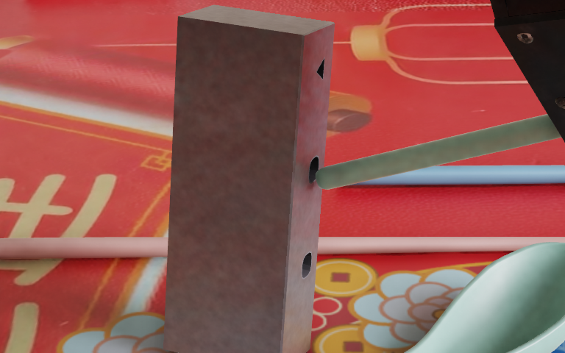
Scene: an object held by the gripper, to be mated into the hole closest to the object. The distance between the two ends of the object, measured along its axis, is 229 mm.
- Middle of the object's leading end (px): (320, 179)
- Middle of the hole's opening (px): (313, 169)
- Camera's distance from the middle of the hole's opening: 38.1 cm
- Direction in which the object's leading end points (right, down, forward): [-0.70, 0.17, 0.70]
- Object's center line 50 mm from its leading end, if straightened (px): (503, 214)
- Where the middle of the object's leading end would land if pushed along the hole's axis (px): (311, 177)

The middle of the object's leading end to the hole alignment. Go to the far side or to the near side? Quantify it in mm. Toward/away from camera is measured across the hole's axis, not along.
Far side, 0.9 mm

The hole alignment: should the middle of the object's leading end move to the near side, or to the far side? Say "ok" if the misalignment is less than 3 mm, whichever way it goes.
ok

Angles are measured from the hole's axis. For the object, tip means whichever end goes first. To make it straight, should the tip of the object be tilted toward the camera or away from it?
The tip should be tilted 25° toward the camera.

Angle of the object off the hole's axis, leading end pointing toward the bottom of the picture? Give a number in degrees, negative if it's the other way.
17

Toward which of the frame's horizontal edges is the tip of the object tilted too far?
Toward the bottom edge
